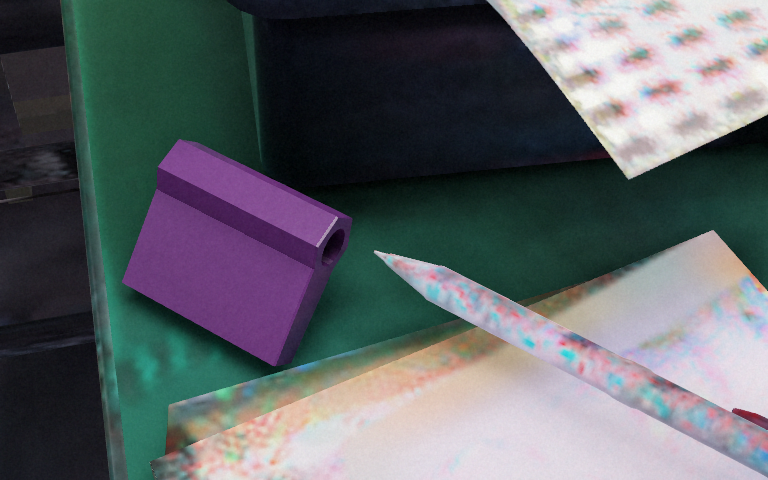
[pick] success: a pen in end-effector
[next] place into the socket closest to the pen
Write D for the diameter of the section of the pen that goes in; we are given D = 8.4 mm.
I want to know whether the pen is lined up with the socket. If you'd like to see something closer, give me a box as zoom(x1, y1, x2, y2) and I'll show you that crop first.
zoom(250, 130, 470, 350)
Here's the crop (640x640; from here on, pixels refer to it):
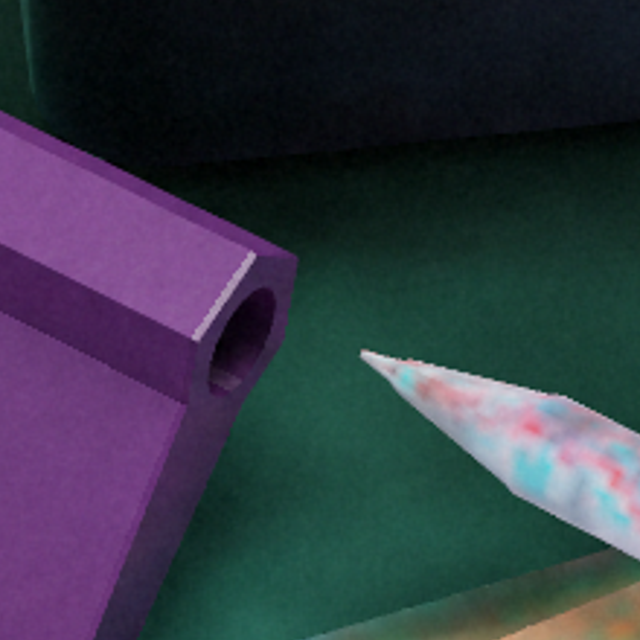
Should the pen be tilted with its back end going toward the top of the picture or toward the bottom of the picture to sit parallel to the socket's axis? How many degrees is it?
Up, 1 degree
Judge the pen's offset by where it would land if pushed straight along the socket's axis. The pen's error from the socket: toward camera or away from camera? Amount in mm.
Away from camera, 4 mm.
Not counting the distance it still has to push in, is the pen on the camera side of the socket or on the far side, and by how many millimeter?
On the far side, 4 mm.
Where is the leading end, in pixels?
(362,354)
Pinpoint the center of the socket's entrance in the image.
(242,342)
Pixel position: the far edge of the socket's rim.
(261,351)
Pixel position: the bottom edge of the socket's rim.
(214,397)
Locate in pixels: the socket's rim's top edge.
(269,287)
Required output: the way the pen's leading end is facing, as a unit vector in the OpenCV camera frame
[-0.85, -0.43, 0.32]
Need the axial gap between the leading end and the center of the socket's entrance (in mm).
8 mm
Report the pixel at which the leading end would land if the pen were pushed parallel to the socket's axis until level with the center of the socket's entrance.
(277,312)
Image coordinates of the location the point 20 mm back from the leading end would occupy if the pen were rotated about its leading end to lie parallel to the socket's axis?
(585,464)
